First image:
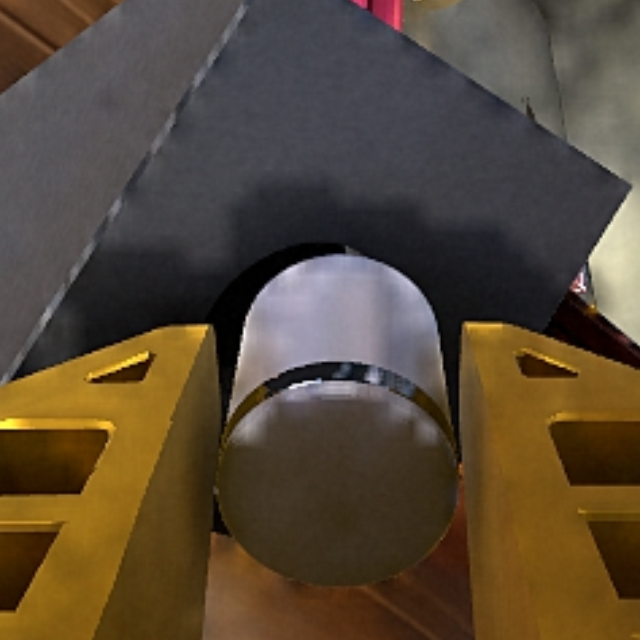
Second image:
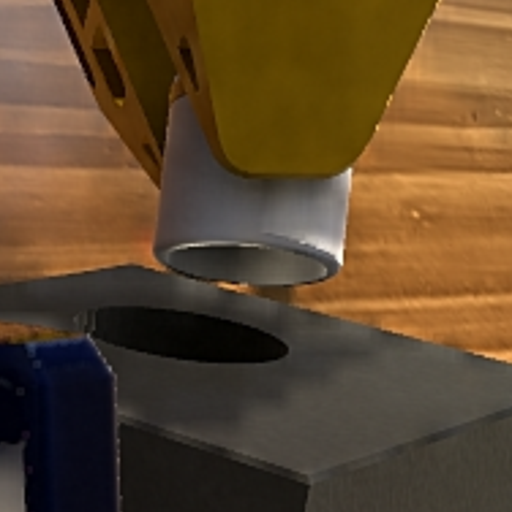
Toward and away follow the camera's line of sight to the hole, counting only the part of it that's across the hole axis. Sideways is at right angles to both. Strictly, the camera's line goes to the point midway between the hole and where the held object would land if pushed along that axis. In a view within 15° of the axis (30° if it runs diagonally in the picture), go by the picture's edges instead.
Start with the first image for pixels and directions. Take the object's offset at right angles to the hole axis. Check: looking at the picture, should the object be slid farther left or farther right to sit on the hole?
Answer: Farther left
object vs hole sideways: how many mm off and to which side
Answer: 4.1 mm, right
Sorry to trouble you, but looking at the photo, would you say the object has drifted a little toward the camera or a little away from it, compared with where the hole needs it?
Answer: toward
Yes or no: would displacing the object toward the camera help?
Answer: No
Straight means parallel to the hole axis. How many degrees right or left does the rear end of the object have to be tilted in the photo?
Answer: 22° right.
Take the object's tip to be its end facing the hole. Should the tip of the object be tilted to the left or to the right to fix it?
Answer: The tip should be tilted to the left.
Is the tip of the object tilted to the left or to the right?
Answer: The tip is tilted to the right.
